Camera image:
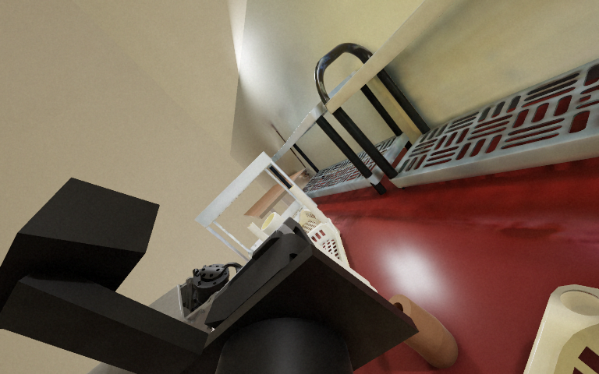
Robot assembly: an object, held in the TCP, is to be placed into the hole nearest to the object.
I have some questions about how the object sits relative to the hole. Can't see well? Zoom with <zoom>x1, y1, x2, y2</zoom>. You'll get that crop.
<zoom>330, 260, 430, 360</zoom>
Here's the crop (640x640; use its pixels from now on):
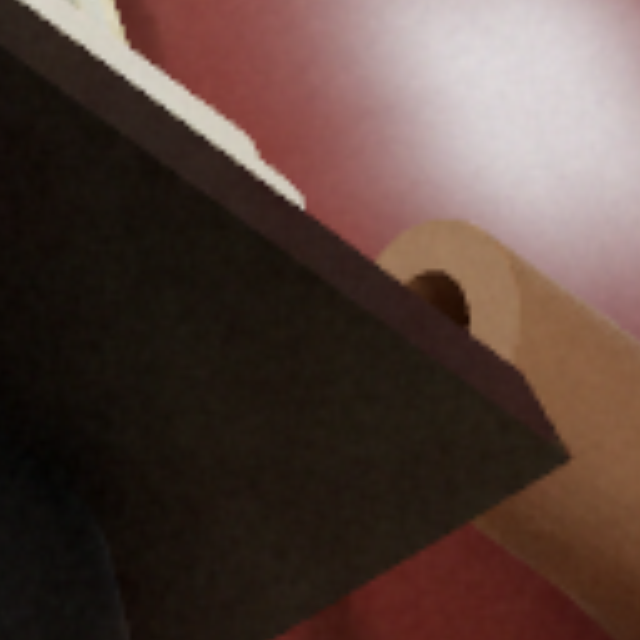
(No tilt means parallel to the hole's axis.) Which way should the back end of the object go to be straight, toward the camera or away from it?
Away from the camera, by 18.9°.
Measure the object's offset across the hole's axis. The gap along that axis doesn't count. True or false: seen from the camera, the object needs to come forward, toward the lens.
True
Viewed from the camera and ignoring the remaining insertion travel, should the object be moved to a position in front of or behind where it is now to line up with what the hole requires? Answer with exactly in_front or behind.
in_front
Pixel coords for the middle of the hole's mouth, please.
(422,332)
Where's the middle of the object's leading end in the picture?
(267,221)
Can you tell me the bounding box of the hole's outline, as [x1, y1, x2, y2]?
[377, 270, 469, 398]
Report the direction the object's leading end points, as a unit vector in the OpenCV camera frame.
[0.74, 0.61, 0.27]
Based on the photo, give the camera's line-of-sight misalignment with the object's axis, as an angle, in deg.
41.6°
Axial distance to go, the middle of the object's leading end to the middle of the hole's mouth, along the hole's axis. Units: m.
0.0292 m
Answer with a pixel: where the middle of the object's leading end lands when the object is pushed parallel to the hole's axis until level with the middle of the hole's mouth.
(412,326)
